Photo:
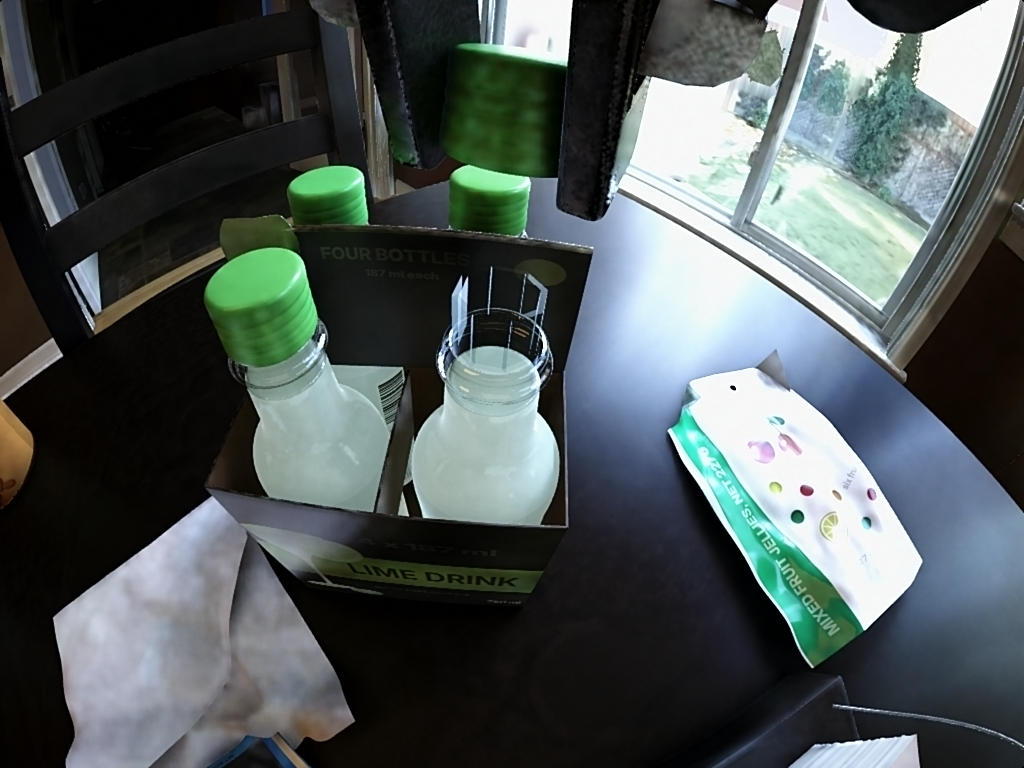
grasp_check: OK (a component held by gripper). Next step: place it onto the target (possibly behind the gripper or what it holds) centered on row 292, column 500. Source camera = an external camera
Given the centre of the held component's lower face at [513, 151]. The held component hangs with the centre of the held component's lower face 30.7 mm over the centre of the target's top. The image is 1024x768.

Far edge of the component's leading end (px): [515, 133]
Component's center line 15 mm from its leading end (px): [528, 68]
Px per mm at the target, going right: 4.8
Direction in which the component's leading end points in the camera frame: [-0.16, 0.67, 0.73]
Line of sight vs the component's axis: 73.1°
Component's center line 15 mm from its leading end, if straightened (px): [522, 68]
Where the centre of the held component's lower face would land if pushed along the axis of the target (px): [500, 291]
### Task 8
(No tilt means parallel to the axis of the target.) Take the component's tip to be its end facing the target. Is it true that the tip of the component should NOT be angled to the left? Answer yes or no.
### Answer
yes
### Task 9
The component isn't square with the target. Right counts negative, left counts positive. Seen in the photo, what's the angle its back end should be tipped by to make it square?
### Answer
3.9°
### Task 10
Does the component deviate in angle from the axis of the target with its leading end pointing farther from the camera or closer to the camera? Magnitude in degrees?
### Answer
Closer, 1.8°
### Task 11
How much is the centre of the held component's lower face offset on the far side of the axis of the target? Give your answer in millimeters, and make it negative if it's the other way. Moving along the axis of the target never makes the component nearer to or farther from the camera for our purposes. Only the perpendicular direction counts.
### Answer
0
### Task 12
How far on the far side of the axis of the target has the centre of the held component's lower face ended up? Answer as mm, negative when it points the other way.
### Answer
0
